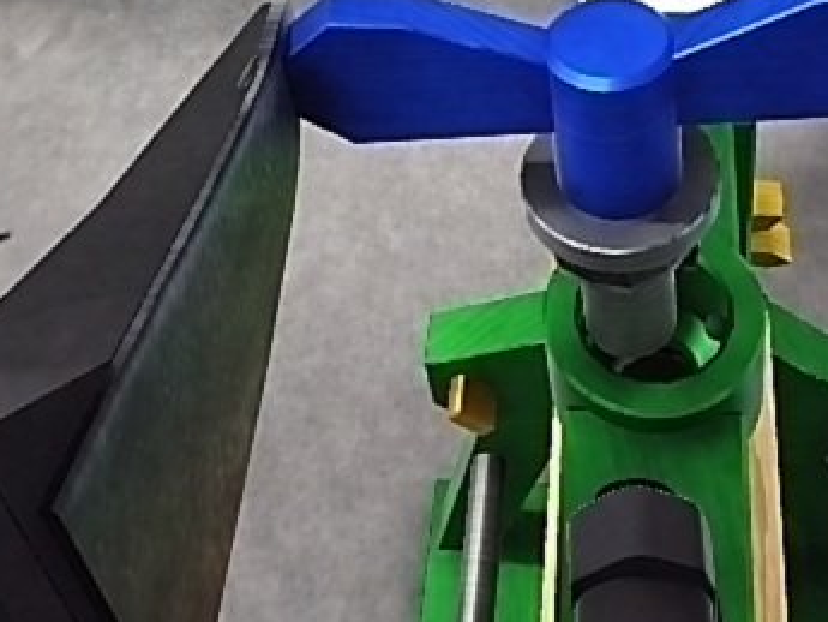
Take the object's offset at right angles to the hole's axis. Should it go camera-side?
No.

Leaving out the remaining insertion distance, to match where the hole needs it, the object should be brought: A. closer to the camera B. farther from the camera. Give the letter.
B

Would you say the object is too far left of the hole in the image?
Yes

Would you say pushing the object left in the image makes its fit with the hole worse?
Yes

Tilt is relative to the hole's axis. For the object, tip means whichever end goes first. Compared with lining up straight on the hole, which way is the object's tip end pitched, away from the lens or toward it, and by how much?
Toward the lens, 5.1°
